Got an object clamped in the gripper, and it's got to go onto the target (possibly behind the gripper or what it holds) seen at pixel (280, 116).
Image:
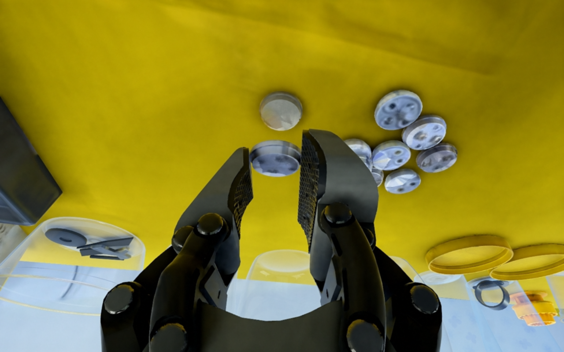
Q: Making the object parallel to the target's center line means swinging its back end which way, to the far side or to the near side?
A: near side
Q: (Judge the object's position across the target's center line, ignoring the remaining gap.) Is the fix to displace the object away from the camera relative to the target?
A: Yes
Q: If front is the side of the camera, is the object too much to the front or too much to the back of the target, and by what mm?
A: Too much to the front, 5 mm.
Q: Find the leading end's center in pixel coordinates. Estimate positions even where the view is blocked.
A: [276, 154]
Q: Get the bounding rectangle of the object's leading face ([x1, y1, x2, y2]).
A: [249, 139, 302, 167]
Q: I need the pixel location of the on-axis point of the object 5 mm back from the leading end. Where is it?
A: [275, 163]
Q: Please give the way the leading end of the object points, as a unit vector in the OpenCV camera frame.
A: [0.03, -0.89, 0.46]
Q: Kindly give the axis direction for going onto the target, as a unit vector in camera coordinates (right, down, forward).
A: [0.02, -0.77, 0.63]
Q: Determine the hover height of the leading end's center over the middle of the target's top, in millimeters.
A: 36 mm
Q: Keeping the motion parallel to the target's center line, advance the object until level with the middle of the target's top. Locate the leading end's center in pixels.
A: [278, 109]
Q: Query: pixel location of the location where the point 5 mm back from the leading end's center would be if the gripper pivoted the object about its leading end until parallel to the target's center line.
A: [276, 161]
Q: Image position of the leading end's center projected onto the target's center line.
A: [279, 160]
